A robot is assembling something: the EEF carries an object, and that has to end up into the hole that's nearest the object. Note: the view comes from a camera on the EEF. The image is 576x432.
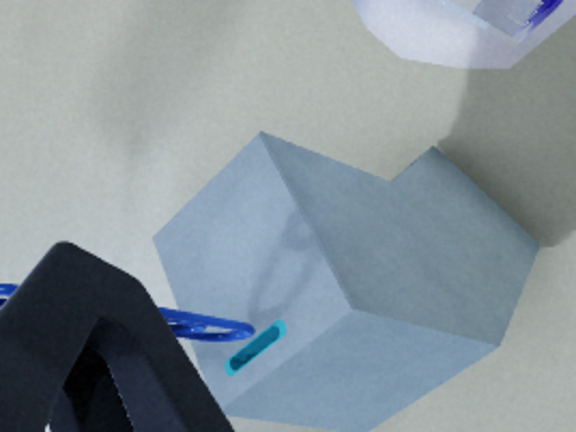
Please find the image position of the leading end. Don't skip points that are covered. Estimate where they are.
(243, 335)

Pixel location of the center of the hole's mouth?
(254, 348)

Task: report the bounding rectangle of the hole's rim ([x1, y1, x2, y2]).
[230, 325, 279, 370]

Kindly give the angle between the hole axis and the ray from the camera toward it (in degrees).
42.5°

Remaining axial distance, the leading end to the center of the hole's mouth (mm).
2.0 mm

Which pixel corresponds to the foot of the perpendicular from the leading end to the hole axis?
(245, 346)

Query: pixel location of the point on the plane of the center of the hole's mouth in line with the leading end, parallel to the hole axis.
(252, 337)

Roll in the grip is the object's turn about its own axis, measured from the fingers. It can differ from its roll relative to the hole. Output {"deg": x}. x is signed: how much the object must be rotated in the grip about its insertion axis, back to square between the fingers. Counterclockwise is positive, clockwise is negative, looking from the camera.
{"deg": 27.0}

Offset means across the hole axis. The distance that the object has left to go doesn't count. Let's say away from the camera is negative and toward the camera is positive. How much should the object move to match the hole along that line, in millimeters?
+0.8 mm

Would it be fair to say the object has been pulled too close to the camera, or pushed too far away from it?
pushed

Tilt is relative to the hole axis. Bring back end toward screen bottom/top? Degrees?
Toward screen top, 1.5°

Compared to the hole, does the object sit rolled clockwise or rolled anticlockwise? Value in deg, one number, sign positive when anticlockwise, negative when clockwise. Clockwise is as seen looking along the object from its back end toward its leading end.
-23.5

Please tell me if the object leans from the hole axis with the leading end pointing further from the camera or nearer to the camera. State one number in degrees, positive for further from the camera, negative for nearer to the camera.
0.6
